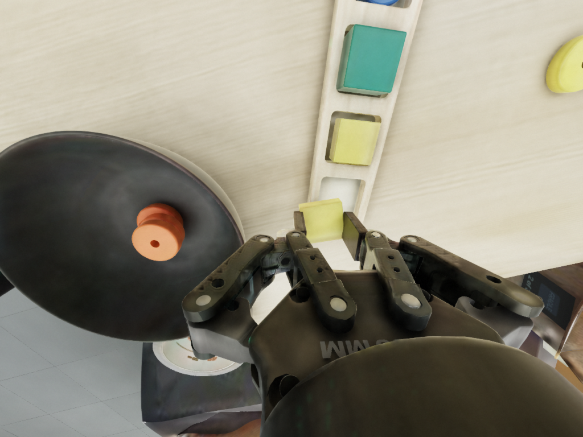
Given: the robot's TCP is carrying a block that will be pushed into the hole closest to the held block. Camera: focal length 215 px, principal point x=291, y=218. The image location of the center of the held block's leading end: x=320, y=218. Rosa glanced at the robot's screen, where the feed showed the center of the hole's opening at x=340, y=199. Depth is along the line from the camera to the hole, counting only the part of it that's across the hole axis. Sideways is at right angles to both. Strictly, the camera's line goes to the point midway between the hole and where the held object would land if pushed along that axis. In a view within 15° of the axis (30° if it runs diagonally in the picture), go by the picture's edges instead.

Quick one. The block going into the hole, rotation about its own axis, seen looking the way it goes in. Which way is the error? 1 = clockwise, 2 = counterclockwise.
2

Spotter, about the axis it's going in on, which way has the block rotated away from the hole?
Counterclockwise

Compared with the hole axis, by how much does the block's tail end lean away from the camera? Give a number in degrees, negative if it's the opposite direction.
-2

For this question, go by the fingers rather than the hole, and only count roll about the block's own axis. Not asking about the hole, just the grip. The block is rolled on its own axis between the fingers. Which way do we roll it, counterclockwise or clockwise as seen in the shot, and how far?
Clockwise, 10°

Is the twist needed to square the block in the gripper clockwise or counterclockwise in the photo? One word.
clockwise

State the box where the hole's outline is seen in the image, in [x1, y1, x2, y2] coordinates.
[315, 176, 366, 220]

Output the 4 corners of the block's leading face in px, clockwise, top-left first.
x=298, y=203, x=339, y=197, x=341, y=232, x=303, y=238

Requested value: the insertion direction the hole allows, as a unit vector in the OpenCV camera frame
[-0.05, -0.43, 0.90]

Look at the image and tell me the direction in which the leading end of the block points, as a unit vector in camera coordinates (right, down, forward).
[-0.03, -0.40, 0.92]

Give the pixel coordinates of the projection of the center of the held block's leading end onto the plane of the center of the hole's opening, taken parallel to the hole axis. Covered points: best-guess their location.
x=316, y=208

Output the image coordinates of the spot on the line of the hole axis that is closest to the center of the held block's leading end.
x=346, y=208
